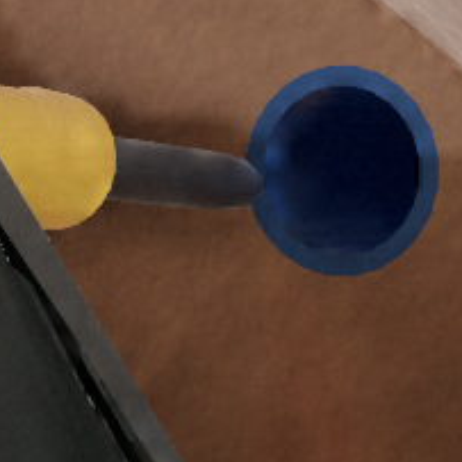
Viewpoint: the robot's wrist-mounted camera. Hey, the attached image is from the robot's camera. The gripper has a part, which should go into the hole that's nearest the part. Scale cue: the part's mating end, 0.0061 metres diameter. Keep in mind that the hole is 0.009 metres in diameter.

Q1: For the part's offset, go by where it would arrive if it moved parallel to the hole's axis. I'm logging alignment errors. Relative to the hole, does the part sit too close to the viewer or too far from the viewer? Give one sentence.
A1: It sits too far from the viewer.

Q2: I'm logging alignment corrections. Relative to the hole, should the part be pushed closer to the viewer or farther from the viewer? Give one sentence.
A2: It should be pushed closer to the viewer.

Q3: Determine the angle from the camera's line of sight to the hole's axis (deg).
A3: 22

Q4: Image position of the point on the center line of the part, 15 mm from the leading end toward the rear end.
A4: (121, 169)

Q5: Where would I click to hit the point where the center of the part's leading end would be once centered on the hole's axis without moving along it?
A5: (305, 169)

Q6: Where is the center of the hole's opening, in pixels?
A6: (340, 170)

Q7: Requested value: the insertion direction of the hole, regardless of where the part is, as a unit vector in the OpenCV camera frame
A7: [0.42, 0.13, 0.90]

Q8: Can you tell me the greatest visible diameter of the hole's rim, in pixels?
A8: 171

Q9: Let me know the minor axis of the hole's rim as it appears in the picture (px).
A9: 156

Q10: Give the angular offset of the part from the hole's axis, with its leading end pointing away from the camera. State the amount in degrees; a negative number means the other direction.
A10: -2

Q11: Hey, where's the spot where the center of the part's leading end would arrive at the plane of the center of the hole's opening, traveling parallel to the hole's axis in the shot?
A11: (296, 186)

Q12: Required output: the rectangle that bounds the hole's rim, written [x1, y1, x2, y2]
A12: [263, 85, 419, 255]

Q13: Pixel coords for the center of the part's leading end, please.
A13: (260, 186)
